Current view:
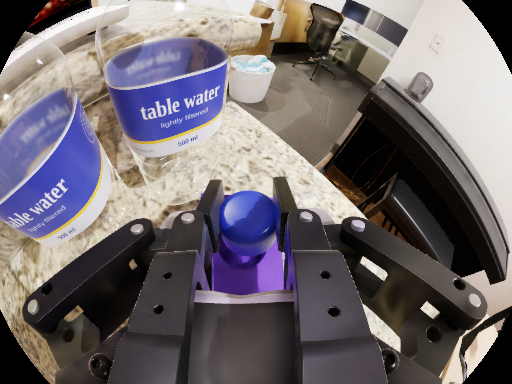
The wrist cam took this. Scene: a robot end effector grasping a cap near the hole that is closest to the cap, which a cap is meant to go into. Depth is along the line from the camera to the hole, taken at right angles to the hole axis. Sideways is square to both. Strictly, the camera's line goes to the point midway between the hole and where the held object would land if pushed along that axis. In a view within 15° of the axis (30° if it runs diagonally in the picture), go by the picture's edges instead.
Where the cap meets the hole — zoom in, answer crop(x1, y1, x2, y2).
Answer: crop(180, 190, 290, 300)
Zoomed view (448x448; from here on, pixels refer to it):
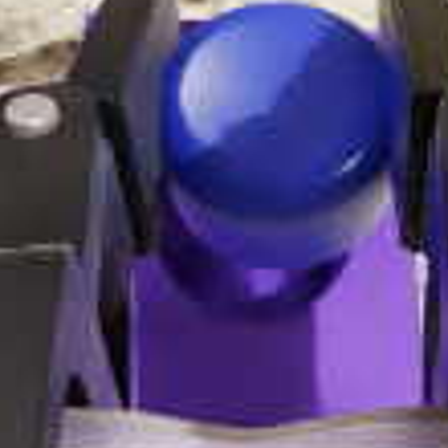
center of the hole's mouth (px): (254, 220)
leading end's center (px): (282, 164)
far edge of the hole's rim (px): (297, 137)
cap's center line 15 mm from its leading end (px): (276, 109)
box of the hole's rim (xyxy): [152, 126, 354, 321]
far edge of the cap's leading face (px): (327, 78)
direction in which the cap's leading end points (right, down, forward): [0.02, 0.62, 0.79]
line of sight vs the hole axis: 16 deg
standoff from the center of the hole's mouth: 20.9 mm
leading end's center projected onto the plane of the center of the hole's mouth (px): (262, 205)
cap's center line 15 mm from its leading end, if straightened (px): (302, 126)
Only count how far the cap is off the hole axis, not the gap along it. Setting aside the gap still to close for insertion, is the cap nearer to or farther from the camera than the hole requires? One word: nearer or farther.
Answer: farther
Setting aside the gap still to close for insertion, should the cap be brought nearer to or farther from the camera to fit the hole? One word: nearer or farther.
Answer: nearer
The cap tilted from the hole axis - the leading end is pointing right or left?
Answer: right
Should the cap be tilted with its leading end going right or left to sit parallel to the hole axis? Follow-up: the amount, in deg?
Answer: 14 deg left
